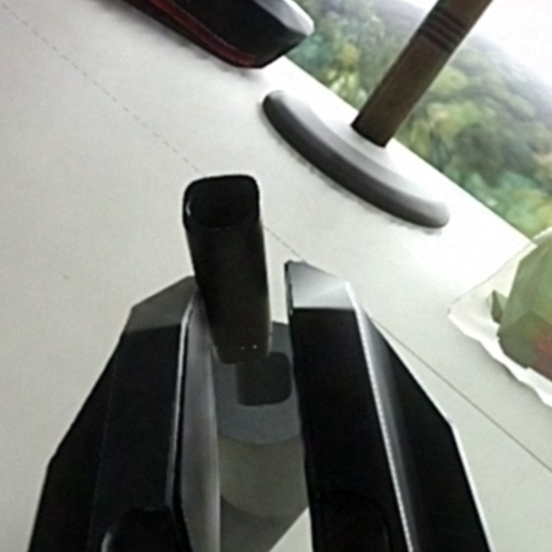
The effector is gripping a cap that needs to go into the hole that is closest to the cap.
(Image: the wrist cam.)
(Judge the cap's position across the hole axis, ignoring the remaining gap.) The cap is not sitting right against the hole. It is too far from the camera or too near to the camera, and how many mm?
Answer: Too near to the camera, by 2.8 mm.
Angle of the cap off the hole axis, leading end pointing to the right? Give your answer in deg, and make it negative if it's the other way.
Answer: 1
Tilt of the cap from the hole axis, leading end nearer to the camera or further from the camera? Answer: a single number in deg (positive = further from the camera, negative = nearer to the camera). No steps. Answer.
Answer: 1
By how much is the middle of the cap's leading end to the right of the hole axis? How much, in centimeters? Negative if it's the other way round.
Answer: -0.27
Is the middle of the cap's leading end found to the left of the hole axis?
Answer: Yes
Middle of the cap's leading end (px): [242, 340]
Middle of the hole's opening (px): [262, 378]
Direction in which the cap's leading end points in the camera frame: [0.09, 0.65, 0.75]
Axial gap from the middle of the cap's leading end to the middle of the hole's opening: 1.72 cm
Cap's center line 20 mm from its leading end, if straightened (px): [232, 262]
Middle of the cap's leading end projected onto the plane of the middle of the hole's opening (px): [249, 393]
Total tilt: 1°
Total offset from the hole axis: 0.39 cm
